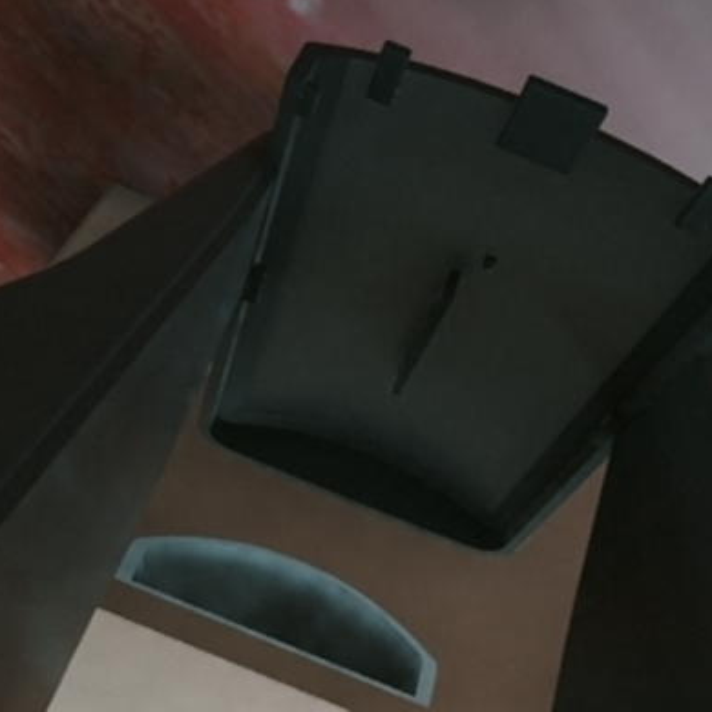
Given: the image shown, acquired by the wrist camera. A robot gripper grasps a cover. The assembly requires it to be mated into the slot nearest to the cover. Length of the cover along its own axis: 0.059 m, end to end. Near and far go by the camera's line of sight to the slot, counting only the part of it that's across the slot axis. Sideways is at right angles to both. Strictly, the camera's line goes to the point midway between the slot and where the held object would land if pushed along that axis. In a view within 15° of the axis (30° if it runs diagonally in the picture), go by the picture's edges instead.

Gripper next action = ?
Tilt the cover's tail end 7° further from the camera, pivoting on its leading end. Then guide it straight in.
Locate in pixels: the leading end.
[358, 474]
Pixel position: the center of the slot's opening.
[287, 601]
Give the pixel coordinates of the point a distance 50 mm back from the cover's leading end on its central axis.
[516, 195]
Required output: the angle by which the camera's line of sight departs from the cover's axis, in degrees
27°
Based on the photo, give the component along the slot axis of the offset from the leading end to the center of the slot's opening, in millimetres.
31 mm
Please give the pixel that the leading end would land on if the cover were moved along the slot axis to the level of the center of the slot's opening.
[287, 596]
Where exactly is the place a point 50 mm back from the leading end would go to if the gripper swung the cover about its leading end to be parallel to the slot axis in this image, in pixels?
[546, 150]
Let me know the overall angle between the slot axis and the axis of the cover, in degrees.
7°
